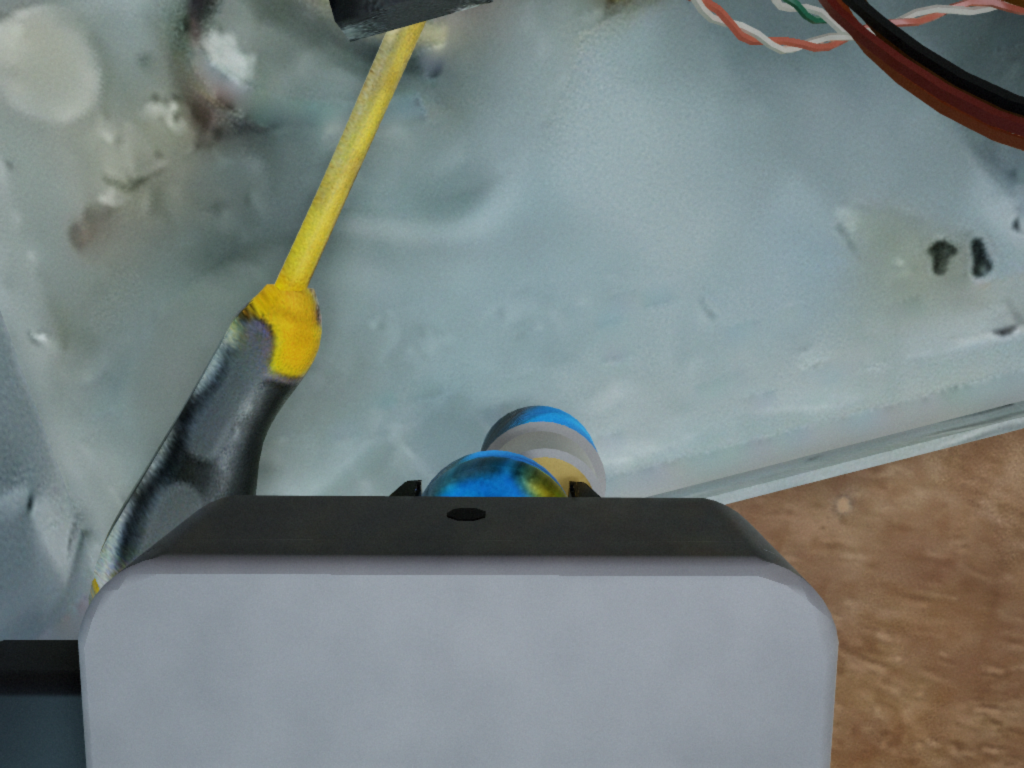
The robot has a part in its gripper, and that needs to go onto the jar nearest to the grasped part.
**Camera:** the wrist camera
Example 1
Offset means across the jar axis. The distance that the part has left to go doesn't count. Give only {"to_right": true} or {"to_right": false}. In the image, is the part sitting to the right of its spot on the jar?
{"to_right": false}
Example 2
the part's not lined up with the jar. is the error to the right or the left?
to the left
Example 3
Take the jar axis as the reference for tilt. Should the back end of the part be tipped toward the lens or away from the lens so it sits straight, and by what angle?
Away from the lens, 9°
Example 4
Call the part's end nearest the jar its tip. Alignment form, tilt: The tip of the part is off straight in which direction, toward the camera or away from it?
The tip is off straight by 9° away from the camera.
